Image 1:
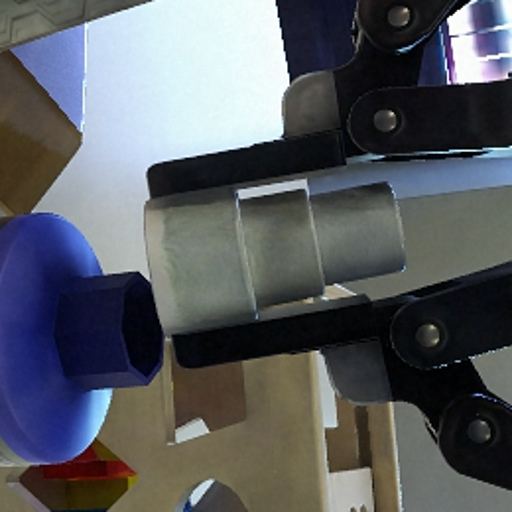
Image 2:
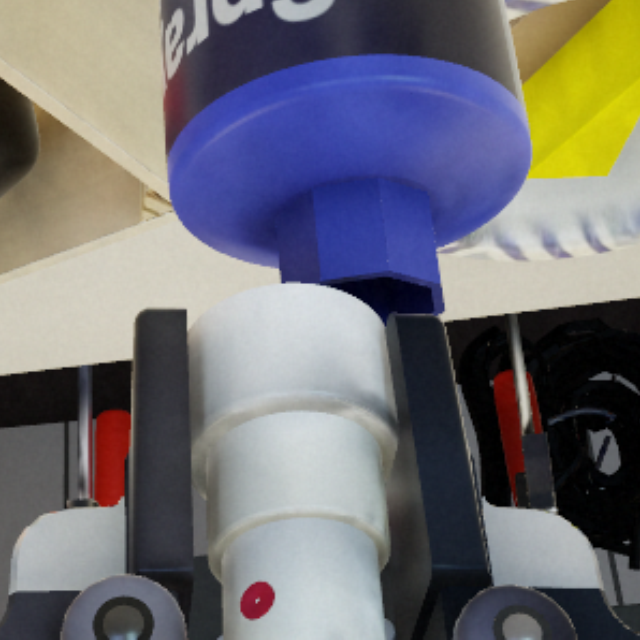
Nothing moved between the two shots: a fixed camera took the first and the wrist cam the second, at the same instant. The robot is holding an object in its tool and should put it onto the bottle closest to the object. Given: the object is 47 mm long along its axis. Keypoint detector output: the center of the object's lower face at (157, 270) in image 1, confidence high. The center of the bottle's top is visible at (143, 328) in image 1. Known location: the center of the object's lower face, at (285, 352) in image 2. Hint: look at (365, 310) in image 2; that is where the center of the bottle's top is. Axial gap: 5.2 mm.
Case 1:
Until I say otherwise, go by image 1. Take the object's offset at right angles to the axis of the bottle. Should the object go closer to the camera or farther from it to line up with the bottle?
Farther
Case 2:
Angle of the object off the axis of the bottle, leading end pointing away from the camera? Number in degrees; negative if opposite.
-16
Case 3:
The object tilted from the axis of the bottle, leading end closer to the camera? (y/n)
Yes
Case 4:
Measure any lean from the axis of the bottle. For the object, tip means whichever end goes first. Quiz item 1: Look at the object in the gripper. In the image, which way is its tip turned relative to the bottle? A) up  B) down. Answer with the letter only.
B
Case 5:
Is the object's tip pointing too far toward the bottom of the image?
Yes
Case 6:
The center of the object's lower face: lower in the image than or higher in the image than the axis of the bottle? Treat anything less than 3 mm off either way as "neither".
Higher
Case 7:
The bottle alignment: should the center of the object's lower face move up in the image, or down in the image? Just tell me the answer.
Down
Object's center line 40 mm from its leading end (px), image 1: (362, 235)
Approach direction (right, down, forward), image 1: [-0.93, 0.14, 0.35]
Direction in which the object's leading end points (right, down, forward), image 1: [-0.98, 0.17, 0.08]
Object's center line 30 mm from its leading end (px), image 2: (301, 553)
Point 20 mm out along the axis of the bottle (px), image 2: (382, 453)
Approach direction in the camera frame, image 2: [-0.07, -0.89, 0.45]
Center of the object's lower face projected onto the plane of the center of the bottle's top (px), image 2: (282, 317)
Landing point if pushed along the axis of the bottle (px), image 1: (133, 273)
